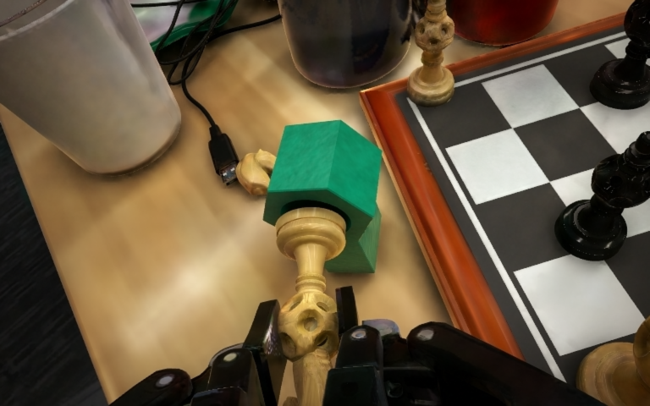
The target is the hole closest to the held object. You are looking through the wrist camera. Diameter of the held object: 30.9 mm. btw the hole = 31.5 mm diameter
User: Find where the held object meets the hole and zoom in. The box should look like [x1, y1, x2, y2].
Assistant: [110, 86, 430, 406]
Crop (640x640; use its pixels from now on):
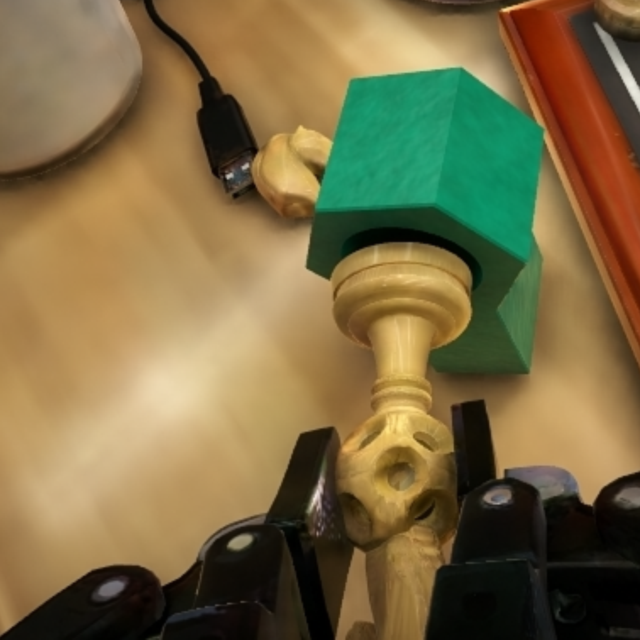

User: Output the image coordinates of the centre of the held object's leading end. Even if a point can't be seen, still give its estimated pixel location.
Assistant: [401, 282]

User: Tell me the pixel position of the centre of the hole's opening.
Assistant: [411, 266]

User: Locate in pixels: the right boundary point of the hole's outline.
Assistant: [481, 280]

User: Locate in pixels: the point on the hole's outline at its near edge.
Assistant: [418, 230]

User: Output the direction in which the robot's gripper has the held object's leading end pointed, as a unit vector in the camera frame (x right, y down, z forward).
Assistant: [-0.03, -0.81, 0.58]

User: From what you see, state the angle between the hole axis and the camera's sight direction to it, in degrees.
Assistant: 62°

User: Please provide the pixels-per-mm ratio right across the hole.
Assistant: 4.6

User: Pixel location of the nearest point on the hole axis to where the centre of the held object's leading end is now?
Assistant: [408, 279]

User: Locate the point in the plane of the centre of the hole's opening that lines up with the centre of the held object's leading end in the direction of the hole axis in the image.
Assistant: [404, 269]

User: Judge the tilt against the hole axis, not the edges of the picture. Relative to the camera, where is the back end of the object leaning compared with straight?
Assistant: Toward the camera

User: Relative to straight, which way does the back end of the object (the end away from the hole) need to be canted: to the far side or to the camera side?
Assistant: Far side

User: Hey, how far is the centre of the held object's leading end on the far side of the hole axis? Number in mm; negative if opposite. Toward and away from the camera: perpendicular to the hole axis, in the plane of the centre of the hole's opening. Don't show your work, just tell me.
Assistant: 2.1

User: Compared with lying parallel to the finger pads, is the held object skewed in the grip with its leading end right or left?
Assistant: right

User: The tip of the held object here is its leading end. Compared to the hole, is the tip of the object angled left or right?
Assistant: Left.

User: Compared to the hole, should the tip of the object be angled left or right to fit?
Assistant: Right.

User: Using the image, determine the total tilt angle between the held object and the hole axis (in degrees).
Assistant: 12°
